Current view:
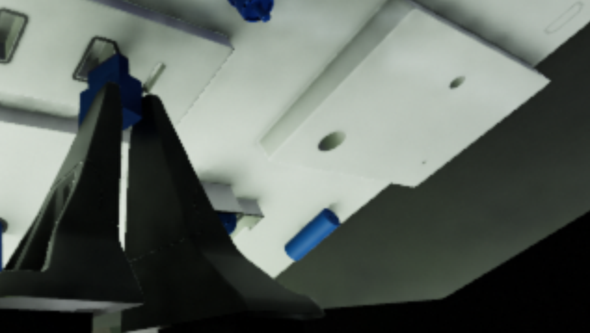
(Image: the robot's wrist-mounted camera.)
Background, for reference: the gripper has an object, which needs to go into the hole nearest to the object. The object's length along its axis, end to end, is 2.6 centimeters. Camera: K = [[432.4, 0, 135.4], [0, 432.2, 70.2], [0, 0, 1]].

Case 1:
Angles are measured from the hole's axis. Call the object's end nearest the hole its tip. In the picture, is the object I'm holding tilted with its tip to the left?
No

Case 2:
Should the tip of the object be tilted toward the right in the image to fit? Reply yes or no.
no

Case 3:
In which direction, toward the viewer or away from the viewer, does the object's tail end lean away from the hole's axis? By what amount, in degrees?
away, 9°

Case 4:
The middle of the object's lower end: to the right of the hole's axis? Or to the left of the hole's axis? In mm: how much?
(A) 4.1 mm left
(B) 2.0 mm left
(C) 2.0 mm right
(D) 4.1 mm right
D

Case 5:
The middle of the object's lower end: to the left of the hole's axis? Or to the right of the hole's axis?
right

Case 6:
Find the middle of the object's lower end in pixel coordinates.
(110, 66)

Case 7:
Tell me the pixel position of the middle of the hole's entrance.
(97, 61)

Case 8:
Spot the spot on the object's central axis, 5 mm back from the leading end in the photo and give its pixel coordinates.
(110, 76)

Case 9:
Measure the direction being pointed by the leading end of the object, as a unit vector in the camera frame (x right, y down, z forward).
[-0.05, -0.78, 0.62]

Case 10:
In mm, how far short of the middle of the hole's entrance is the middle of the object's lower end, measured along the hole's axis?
4.5 mm

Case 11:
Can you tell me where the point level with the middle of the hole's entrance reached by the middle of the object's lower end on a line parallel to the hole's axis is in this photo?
(107, 59)

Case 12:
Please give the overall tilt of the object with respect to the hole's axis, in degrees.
15°
